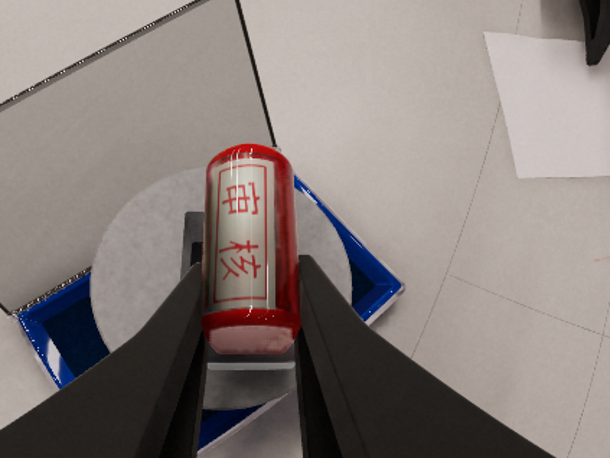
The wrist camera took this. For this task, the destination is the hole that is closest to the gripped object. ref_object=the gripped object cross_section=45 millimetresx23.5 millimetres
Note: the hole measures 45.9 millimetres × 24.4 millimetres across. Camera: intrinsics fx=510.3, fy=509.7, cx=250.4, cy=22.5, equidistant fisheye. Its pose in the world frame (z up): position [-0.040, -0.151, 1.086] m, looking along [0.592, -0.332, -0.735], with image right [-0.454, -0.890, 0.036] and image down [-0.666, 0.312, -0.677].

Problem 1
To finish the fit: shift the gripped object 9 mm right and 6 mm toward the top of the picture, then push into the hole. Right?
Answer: Not yet. That move goes the wrong way. Swing the gripped object's top 2.2° toward the bottom of the picture, pivoting on its bottom. Shift the gripped object 9 mm left and 6 mm toward the top of the picture. Then guide it straight in.

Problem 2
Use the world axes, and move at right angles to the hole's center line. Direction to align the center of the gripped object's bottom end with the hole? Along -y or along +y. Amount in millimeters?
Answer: +y, 5 mm

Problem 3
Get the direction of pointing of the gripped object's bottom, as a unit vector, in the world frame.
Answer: [-0.05, -0.01, -1.00]

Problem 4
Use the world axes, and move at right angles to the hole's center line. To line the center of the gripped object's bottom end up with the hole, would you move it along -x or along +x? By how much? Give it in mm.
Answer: +x, 9 mm

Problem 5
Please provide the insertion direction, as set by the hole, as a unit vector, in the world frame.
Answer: [0.00, 0.00, -1.00]

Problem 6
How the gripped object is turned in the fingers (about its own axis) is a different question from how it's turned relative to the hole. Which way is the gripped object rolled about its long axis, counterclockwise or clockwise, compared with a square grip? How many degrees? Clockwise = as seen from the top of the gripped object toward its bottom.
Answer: counterclockwise, 1.5°

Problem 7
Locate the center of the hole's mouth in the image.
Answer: (220,280)

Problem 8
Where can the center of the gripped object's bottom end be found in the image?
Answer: (249,294)

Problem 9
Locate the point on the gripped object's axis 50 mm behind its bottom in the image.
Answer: (250,232)

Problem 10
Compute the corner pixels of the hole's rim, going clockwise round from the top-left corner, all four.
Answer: (185,210), (261,213), (260,354), (175,351)

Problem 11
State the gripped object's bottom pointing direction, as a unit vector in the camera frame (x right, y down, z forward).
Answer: [-0.01, 0.71, 0.71]

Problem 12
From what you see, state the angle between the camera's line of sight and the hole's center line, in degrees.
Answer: 13.7°

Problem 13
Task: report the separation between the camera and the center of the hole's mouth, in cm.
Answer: 16.0 cm

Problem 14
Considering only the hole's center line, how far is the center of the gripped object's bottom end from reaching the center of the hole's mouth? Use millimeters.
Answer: Hard to tell when looking along the axis: roughly 2 to 19 mm. A side view would help.

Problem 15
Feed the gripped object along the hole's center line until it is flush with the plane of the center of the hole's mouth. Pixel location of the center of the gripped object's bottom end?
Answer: (248,299)
